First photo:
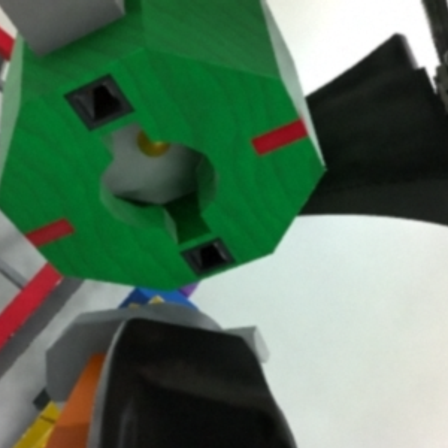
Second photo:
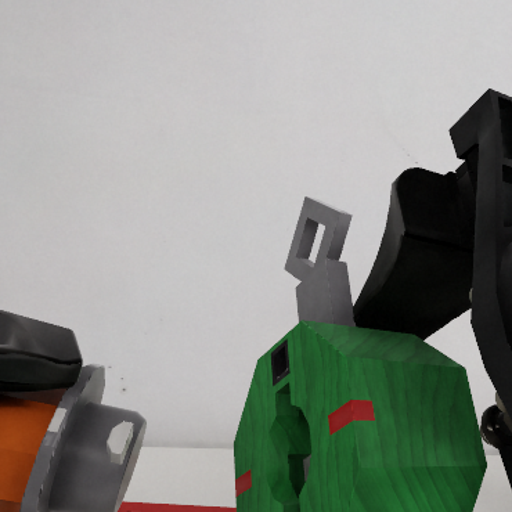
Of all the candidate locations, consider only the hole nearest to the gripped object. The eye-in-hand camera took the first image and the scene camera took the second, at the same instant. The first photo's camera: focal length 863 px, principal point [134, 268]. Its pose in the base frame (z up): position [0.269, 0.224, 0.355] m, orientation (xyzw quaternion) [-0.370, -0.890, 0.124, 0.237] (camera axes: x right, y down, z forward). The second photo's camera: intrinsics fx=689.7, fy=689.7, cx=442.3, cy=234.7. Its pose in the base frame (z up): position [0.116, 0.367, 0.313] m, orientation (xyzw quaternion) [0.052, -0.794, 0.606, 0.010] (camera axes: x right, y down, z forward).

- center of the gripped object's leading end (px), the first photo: [178, 344]
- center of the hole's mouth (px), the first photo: [158, 187]
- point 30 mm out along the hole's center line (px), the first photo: [170, 296]
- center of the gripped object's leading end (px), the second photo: [131, 466]
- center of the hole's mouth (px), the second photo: [287, 453]
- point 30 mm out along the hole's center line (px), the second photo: [174, 455]
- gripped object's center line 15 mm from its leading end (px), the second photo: [62, 453]
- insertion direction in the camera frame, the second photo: [0.77, 0.18, 0.61]
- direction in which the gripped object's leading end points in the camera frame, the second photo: [0.93, 0.28, 0.23]
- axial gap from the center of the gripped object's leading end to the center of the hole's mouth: 39.8 mm
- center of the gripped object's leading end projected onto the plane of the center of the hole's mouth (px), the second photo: [287, 462]
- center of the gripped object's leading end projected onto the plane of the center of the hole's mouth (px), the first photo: [162, 194]
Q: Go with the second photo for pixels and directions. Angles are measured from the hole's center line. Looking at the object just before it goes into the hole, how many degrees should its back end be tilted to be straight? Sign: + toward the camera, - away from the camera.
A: +22°
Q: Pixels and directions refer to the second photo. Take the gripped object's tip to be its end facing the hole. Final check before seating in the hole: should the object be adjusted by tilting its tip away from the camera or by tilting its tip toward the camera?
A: It should be adjusted by tilting its tip 22° away from the camera.
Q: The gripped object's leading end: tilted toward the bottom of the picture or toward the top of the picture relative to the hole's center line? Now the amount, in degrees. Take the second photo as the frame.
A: 12° down
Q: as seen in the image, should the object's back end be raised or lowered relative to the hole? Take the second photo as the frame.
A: it should be lowered.
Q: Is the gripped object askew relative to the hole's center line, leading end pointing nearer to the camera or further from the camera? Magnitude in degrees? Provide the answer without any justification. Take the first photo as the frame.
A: 11° further
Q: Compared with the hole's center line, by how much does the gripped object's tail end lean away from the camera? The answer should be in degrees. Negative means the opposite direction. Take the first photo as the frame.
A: -11
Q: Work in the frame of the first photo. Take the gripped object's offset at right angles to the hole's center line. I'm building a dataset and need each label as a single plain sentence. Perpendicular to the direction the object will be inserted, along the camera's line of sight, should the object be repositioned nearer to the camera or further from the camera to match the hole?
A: It should be repositioned nearer to the camera.
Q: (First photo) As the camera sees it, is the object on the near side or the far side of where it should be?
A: the far side
